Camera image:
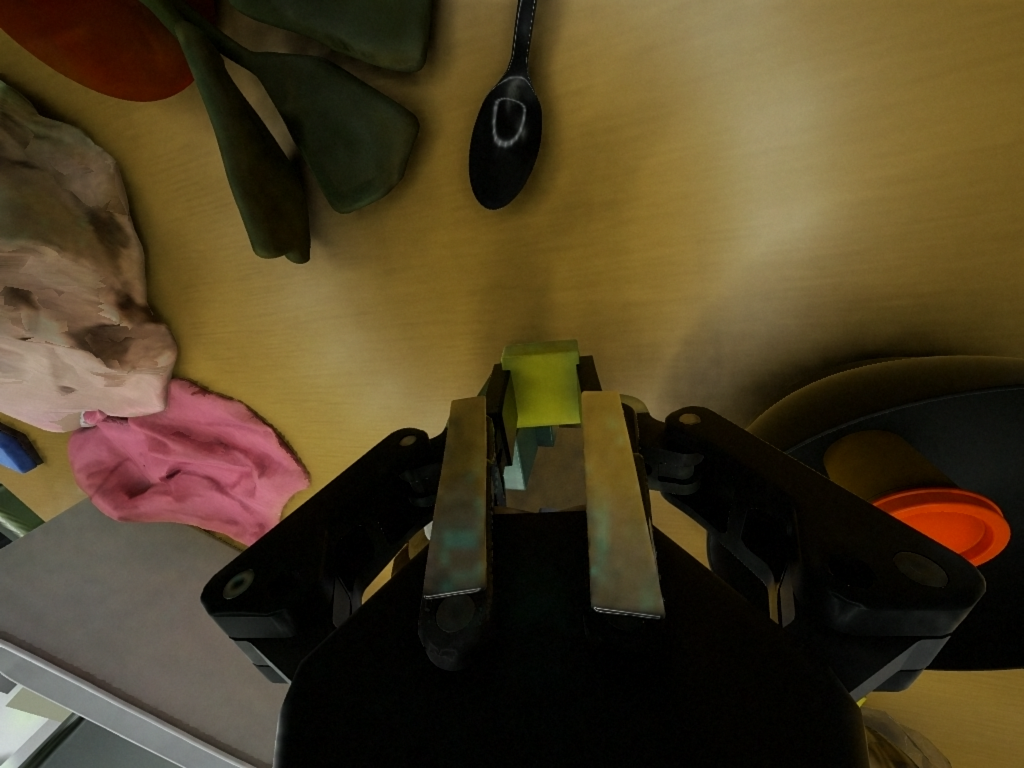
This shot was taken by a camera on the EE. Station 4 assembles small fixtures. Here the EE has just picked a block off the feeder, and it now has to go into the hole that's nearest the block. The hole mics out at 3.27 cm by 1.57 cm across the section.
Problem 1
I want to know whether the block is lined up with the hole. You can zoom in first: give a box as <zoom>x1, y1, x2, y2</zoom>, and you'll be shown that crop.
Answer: <zoom>420, 280, 730, 590</zoom>
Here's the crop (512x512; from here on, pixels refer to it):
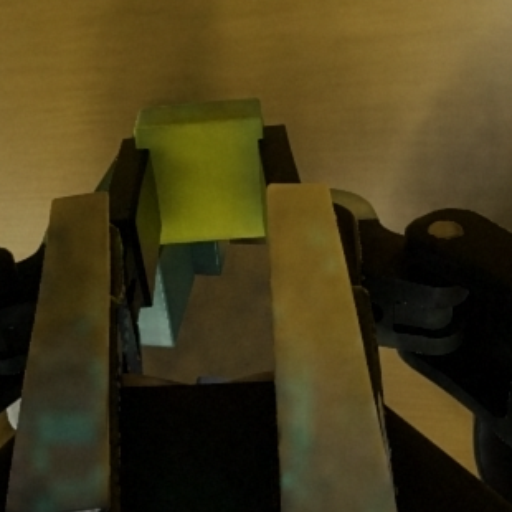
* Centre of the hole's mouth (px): (245, 400)
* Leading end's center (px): (210, 229)
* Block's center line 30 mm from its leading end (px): (198, 122)
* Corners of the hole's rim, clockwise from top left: (198, 374), (304, 386), (300, 430), (186, 415)
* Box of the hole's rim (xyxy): [186, 374, 304, 430]
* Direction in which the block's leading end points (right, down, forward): [0.14, 0.87, 0.48]

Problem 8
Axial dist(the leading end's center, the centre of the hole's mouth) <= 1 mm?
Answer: No
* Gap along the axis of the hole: 0.0607 m
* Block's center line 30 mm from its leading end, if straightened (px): (195, 123)
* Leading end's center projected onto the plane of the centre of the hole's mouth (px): (233, 394)

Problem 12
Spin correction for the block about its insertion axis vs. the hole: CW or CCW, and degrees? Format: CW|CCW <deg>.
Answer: CW 11

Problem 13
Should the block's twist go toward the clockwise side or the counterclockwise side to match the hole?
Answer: clockwise

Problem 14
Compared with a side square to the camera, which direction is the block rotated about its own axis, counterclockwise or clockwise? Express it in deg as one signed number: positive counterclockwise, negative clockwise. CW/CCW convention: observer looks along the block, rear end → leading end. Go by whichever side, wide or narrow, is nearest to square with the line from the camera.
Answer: -4

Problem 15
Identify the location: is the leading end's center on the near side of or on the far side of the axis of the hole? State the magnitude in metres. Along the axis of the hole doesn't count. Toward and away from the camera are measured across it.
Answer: Far side, 0.0029 m
